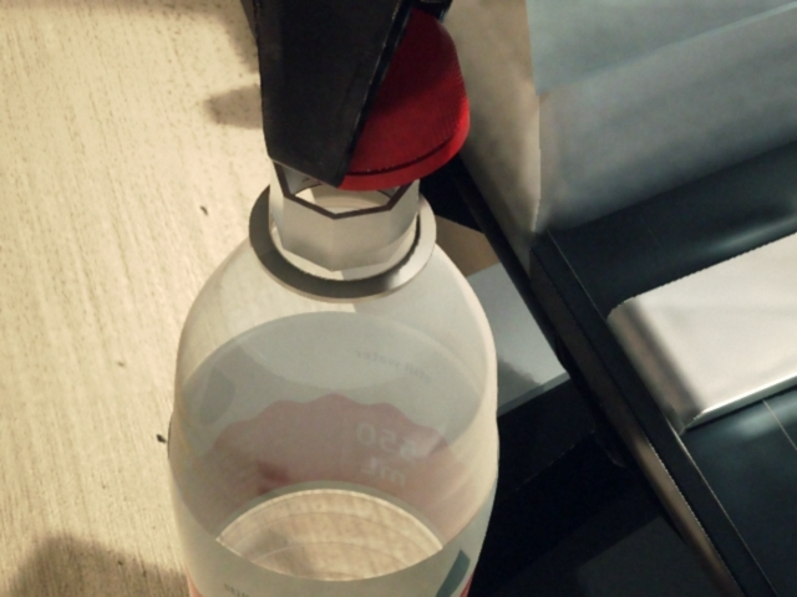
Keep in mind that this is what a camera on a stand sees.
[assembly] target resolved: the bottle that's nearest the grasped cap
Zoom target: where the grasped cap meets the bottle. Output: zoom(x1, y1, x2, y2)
zoom(260, 0, 640, 380)
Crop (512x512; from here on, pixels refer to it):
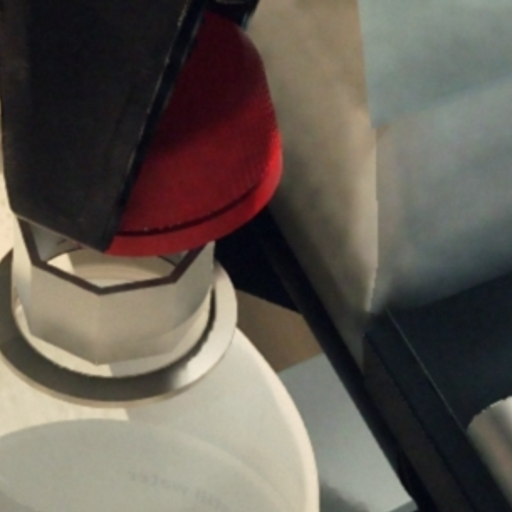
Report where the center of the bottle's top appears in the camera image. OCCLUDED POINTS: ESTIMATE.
(113, 221)
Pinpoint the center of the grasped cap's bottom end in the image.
(160, 176)
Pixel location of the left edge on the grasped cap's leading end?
(39, 191)
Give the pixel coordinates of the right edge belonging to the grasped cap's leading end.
(282, 162)
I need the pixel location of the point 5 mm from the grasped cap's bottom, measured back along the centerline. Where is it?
(153, 145)
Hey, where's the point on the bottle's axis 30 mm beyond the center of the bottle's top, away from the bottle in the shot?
(118, 44)
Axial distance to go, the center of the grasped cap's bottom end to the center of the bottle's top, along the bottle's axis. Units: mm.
7.3 mm
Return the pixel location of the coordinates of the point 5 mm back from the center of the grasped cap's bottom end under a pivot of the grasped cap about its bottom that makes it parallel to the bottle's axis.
(162, 148)
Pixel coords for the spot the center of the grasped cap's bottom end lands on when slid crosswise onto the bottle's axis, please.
(114, 181)
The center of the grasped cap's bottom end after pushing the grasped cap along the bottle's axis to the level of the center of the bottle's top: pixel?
(158, 217)
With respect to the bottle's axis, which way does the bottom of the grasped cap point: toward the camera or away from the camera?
Toward
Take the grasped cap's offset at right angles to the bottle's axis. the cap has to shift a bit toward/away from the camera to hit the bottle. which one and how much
toward, 1.1 mm
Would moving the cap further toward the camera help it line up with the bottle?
Yes
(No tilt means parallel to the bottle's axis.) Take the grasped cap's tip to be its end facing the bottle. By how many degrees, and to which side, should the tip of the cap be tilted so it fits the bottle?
11.8° to the left
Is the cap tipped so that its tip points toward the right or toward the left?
Its tip points toward the right.
